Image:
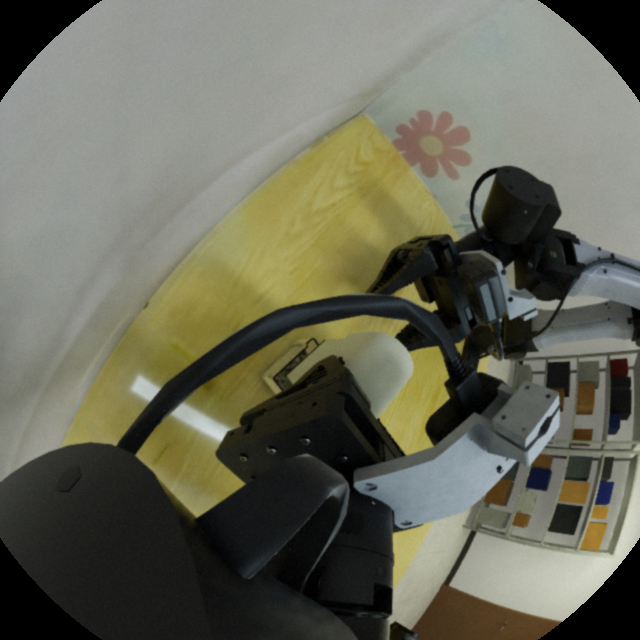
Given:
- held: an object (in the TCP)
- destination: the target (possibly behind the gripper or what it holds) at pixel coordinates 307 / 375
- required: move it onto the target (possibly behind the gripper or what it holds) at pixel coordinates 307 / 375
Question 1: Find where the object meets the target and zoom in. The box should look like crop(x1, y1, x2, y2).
crop(240, 270, 430, 460)
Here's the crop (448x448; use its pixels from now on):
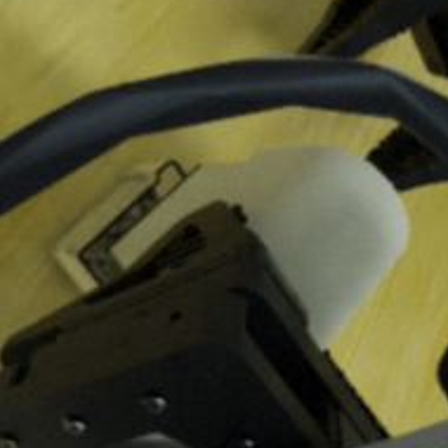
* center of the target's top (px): [159, 248]
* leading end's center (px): [191, 253]
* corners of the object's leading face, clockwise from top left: [107, 247], [201, 162], [263, 257], [181, 343]
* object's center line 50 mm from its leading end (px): [277, 269]
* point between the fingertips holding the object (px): [245, 271]
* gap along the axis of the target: 15.8 mm
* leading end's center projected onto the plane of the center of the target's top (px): [168, 250]
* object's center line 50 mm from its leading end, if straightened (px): [283, 265]

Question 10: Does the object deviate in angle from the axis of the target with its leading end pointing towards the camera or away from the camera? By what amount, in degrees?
away, 2°

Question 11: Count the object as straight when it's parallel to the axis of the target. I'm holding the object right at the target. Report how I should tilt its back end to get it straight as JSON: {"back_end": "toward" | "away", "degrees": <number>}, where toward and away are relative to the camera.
{"back_end": "away", "degrees": 2}

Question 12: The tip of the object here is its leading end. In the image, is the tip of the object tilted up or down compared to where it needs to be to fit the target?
up

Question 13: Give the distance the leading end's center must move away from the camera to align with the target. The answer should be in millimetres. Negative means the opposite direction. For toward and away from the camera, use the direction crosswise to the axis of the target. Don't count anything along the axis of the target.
-4.5

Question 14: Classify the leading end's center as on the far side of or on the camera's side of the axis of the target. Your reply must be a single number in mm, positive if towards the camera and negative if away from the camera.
-4.5
